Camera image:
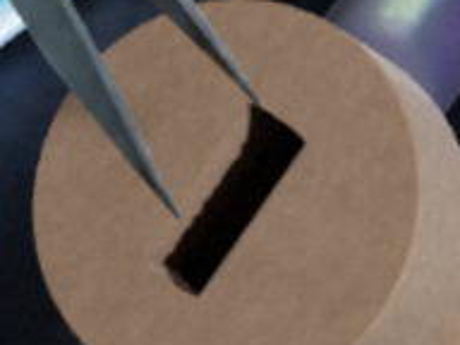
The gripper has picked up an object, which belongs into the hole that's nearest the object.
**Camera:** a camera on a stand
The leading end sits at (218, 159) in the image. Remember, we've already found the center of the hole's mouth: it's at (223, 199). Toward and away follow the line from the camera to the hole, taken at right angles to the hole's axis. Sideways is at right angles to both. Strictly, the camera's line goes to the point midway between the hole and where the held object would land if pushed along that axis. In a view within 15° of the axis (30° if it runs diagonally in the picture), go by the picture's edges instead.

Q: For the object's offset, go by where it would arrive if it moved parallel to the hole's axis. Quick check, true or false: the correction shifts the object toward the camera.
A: False

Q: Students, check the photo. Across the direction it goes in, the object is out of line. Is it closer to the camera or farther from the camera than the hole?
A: Closer

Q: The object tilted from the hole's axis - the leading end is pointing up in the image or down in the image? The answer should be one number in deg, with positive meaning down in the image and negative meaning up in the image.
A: 9

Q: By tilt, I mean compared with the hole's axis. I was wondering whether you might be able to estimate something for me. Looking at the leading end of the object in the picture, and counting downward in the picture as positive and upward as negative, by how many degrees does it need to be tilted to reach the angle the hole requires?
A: -9°

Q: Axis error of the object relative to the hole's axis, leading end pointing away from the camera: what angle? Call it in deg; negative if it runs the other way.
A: 1

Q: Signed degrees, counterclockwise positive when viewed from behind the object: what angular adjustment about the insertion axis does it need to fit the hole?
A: -3

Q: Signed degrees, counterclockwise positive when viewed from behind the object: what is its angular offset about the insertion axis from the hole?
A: +3

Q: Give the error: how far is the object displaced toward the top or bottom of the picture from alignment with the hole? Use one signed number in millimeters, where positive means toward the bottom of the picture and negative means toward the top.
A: -3 mm

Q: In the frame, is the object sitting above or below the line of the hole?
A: Above

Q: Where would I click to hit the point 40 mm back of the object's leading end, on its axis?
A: (120, 29)

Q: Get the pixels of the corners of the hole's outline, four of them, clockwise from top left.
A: (250, 99), (308, 139), (195, 300), (139, 258)

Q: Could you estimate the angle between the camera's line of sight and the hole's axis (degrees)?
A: 20 degrees

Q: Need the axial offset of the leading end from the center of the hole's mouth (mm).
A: 12 mm

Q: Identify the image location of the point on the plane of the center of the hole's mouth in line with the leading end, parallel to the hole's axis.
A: (256, 180)
